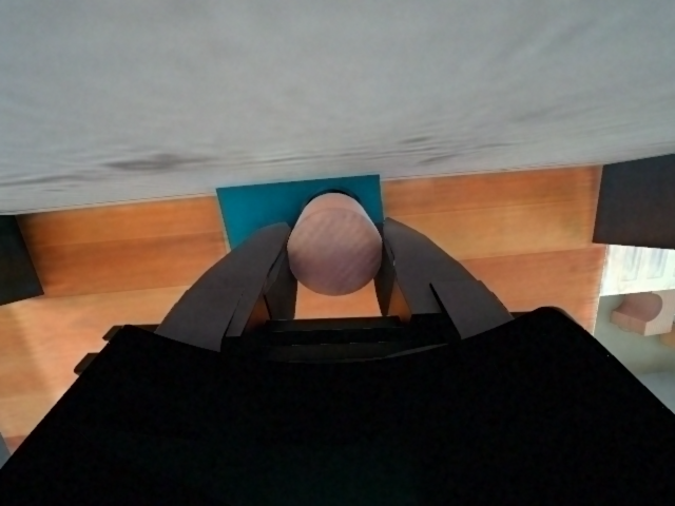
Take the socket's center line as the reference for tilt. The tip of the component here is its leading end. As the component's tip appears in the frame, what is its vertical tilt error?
Tip tilted up
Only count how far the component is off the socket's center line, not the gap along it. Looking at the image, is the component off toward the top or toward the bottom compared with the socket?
It's off toward the bottom of the image.
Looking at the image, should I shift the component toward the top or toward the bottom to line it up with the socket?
Shift it toward the top of the image.
